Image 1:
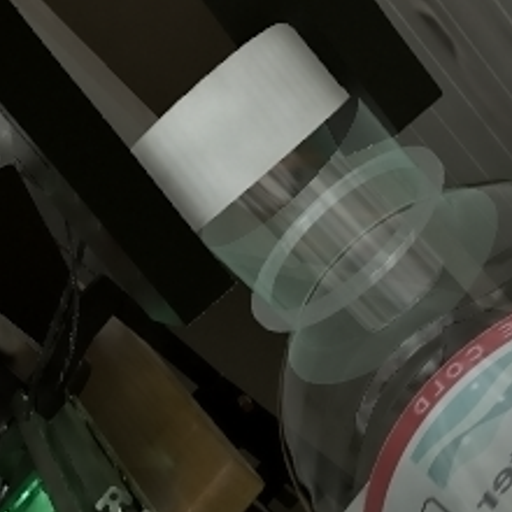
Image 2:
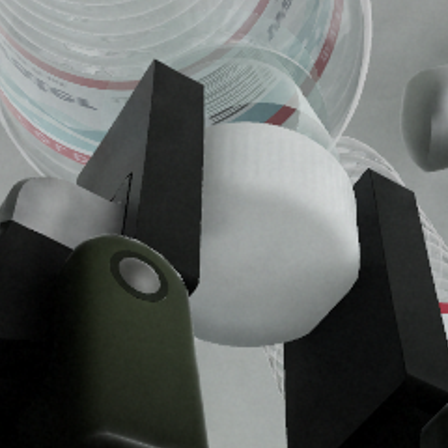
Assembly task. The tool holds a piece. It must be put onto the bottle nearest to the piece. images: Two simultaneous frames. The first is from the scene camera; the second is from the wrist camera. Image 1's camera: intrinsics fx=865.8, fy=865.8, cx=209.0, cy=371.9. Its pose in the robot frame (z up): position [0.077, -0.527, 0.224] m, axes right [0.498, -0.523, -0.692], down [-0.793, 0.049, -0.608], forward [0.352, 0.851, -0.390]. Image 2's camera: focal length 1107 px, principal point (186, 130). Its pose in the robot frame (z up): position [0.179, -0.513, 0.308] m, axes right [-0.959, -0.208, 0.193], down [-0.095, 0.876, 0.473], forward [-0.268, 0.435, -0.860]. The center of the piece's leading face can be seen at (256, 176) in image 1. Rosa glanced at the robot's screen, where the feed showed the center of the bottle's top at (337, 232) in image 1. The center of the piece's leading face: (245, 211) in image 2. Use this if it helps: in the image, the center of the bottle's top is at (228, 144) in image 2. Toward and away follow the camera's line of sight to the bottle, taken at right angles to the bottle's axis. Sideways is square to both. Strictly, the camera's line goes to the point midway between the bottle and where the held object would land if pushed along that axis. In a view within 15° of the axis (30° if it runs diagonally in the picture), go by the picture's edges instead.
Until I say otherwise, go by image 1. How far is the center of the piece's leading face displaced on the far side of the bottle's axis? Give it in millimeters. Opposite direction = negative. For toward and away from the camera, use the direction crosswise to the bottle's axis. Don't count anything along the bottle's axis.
2.5
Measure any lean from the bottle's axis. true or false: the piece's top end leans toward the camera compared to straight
false
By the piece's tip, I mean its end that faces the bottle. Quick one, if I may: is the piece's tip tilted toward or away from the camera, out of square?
Toward
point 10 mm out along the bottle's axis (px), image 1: (282, 174)
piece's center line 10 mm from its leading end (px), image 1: (201, 109)
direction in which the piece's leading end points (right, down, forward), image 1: [0.65, 0.74, 0.16]
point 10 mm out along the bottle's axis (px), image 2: (246, 183)
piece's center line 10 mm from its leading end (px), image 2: (244, 265)
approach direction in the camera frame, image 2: [-0.19, -0.47, 0.86]
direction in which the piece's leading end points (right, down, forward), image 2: [0.05, -0.58, 0.81]
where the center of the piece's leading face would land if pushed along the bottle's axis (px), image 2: (225, 166)
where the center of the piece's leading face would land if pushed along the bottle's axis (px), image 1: (318, 239)
